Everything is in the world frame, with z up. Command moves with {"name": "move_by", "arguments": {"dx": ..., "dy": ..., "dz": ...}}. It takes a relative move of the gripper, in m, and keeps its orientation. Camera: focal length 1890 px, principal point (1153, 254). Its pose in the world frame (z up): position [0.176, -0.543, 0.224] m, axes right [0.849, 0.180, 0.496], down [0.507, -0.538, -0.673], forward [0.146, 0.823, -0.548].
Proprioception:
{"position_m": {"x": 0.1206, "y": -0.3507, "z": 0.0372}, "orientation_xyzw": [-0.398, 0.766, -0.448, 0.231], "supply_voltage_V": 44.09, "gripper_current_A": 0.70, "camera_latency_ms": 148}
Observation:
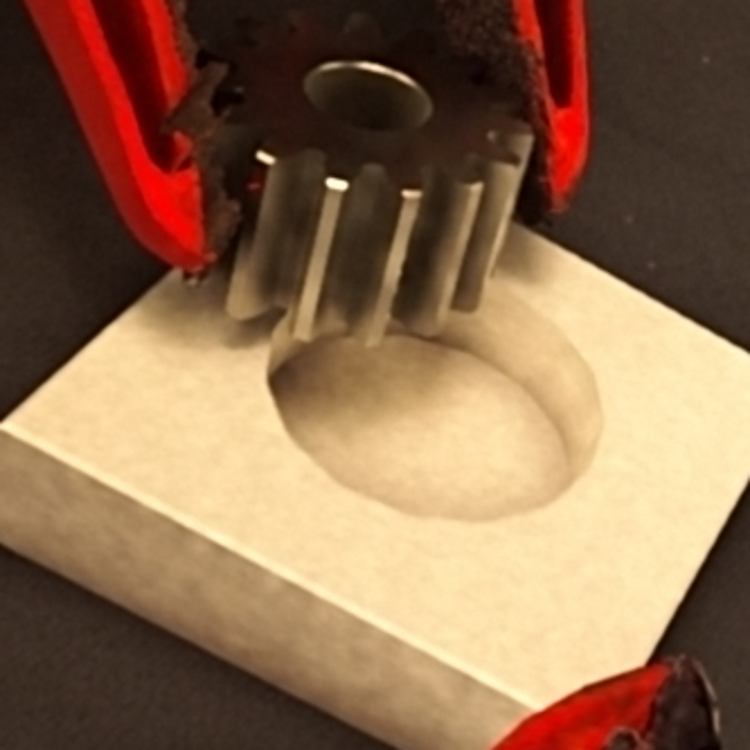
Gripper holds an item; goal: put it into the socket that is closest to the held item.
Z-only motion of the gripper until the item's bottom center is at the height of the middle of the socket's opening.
{"name": "move_by", "arguments": {"dx": 0.0000, "dy": 0.0000, "dz": -0.0057}}

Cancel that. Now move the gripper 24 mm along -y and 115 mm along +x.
{"name": "move_by", "arguments": {"dx": 0.1150, "dy": -0.0240, "dz": 0.0000}}

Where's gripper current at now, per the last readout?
0.70 A
